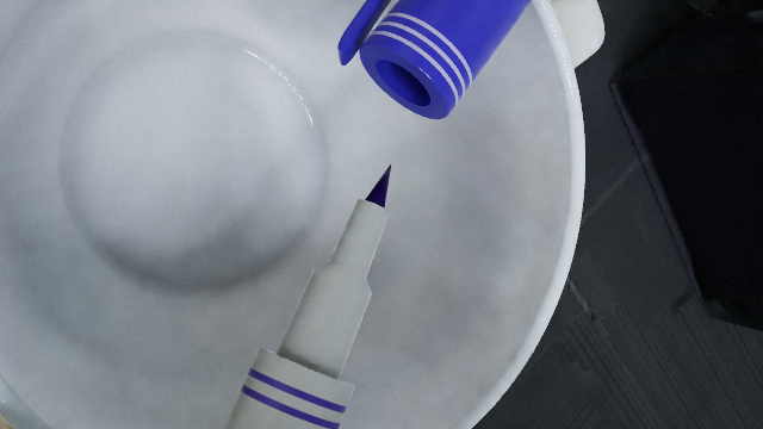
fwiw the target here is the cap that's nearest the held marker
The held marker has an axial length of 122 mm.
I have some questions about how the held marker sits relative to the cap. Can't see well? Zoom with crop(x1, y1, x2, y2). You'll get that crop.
crop(260, 0, 600, 340)
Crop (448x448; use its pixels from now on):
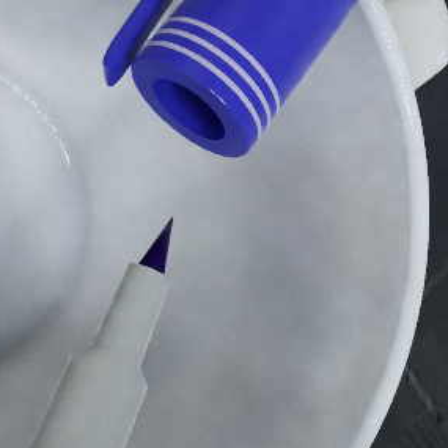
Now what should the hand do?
Swing the held marker's rear end 14 degrees left, pivoting on its leading end. Shift the held marker 6.4 mm left. Then push it straight in.
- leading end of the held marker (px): (173, 214)
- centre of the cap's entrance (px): (188, 109)
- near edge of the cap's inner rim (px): (197, 95)
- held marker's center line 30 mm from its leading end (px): (79, 443)
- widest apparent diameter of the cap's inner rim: 89 px
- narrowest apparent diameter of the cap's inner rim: 32 px
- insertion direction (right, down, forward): [0.59, -0.78, 0.21]
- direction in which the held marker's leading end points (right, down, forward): [0.37, -0.91, 0.20]
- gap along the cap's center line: 11.3 mm
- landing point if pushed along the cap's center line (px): (226, 145)
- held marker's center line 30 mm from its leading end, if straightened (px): (23, 411)
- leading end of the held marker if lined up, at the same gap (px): (134, 179)
